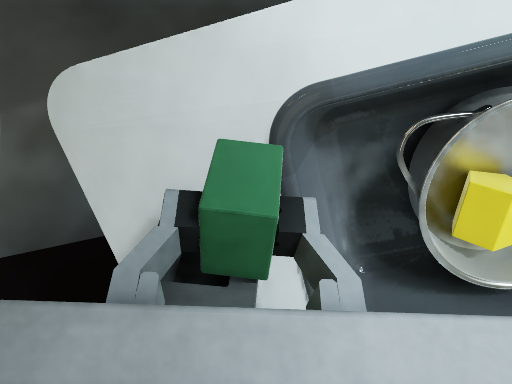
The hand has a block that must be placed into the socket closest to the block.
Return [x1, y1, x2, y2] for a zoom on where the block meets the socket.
[110, 90, 380, 360]
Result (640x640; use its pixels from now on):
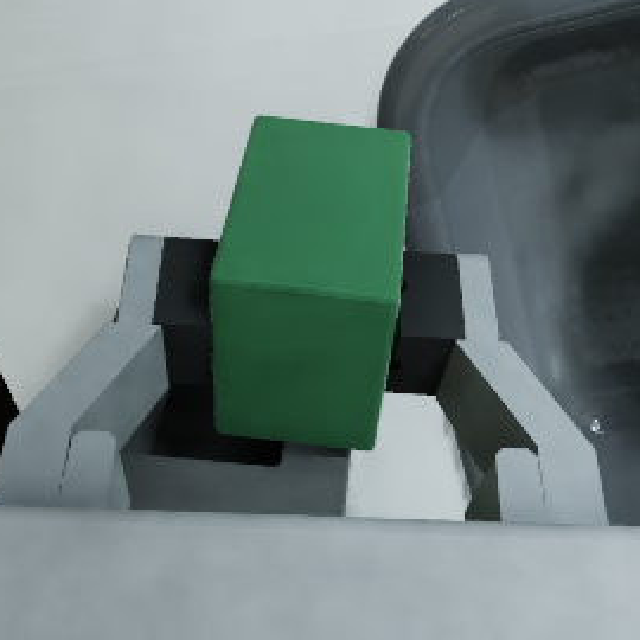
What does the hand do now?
Tilt the block's tail end 3.0° left, pivoting on its leading end. Move the block 15.8 mm left and 2.2 mm farther from the camera. Then push it straight in.
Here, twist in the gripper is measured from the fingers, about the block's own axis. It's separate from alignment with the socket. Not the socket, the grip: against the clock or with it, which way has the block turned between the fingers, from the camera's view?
with
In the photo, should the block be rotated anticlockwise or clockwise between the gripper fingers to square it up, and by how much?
It should be rotated 6.4° anticlockwise between the fingers.
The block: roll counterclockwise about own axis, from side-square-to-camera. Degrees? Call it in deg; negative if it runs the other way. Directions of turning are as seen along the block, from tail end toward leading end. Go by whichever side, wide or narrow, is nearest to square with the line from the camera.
-3.7
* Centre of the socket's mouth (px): [219, 364]
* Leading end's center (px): [308, 354]
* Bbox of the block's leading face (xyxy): [214, 269, 388, 455]
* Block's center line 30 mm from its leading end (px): [317, 230]
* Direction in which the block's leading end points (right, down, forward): [-0.07, 0.72, 0.69]
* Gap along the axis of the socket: 3.6 mm
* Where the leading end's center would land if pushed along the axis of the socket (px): [308, 367]
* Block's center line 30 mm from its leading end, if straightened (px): [306, 229]
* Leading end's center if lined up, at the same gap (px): [217, 351]
